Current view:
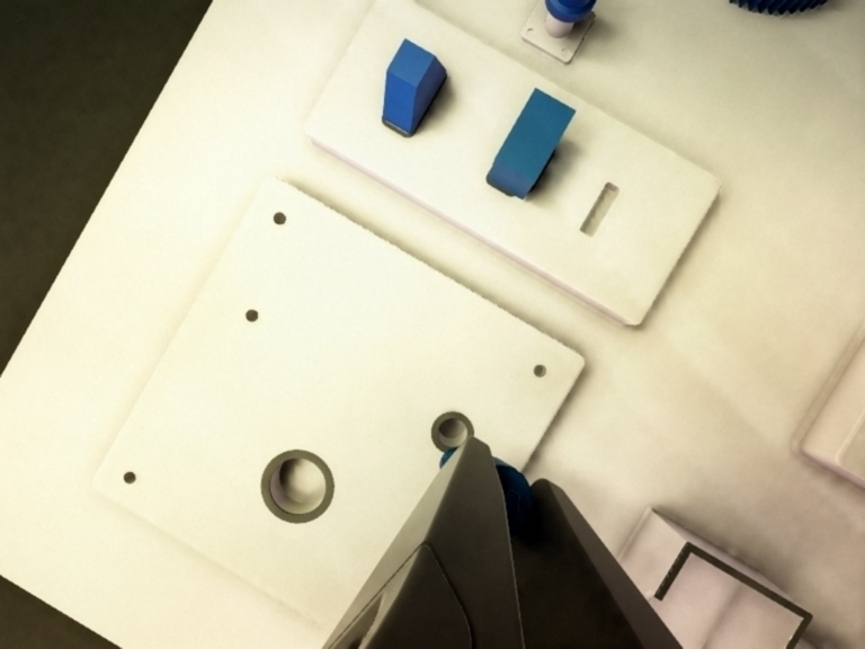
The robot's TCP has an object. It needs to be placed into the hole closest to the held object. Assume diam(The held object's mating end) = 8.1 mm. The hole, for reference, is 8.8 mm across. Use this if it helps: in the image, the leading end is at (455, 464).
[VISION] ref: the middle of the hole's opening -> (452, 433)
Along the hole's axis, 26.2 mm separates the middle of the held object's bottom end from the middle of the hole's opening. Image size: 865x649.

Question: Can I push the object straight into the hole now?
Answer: Not yet. Tilt the object's rear end 13° to the left and 5° away from the viewer, pivoting on its leading end. Then guide it straight in.
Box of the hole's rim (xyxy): [437, 418, 467, 447]
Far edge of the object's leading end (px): (457, 482)
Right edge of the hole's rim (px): (467, 431)
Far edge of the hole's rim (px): (454, 447)
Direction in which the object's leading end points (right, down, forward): [-0.20, 0.10, 0.97]
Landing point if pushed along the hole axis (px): (452, 434)
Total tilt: 14°
